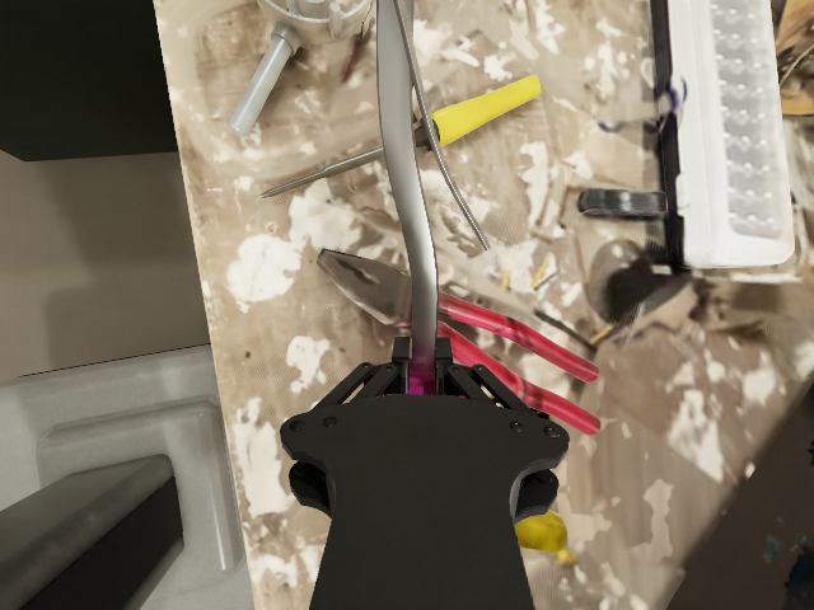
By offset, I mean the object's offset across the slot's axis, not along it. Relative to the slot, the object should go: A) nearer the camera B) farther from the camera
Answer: A

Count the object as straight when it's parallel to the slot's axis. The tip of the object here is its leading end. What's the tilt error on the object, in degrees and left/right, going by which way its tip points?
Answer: 3° right

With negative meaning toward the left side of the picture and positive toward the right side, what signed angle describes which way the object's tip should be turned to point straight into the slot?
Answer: -3°

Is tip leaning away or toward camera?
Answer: away

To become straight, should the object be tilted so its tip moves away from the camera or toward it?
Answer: It should be tilted so its tip moves toward the camera.

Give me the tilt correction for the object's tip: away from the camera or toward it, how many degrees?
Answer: Toward the camera, 7°

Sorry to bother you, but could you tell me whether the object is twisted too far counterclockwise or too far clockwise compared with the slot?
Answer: Clockwise

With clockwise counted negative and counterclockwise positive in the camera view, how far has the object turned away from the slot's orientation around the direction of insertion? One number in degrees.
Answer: -14°
